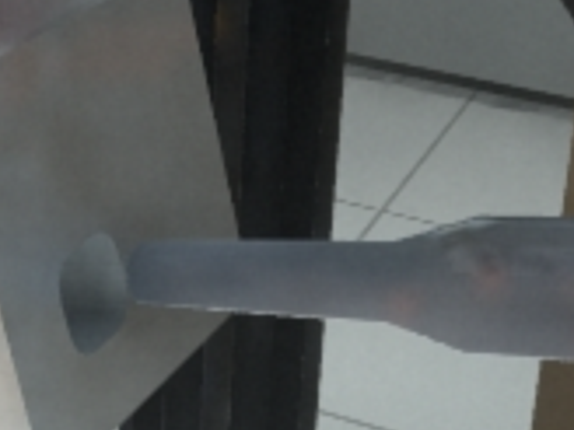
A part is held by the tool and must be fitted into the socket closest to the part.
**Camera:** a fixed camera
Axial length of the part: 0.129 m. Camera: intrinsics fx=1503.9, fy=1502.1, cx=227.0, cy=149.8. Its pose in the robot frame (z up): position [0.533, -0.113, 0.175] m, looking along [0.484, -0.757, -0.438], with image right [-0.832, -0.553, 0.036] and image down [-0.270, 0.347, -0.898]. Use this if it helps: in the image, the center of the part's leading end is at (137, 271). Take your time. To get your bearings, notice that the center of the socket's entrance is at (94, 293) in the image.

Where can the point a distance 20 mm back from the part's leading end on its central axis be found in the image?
(328, 279)
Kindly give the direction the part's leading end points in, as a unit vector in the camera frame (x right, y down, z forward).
[-0.88, 0.00, 0.47]
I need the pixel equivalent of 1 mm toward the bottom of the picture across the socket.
10.8
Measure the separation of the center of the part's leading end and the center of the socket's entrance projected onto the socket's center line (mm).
1.1
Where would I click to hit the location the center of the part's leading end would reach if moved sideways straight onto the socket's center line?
(104, 293)
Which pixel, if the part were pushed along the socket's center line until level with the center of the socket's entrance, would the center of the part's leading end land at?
(127, 271)
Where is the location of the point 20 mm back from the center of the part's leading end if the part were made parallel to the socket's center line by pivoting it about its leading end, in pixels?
(326, 276)
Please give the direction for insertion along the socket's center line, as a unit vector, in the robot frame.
[0.96, 0.12, -0.26]
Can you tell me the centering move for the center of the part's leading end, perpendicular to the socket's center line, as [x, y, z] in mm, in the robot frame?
[-0.5, 5.7, 0.5]
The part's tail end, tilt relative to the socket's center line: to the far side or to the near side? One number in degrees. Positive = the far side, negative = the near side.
+1
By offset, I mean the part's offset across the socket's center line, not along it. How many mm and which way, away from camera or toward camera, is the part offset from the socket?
5.4 mm away from the camera.
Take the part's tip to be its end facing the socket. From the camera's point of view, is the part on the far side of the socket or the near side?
The far side
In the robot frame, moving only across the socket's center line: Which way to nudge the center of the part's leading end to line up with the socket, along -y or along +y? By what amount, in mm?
5.7 mm +y
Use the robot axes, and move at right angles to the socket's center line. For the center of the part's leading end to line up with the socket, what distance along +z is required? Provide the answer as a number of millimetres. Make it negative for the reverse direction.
+0.5
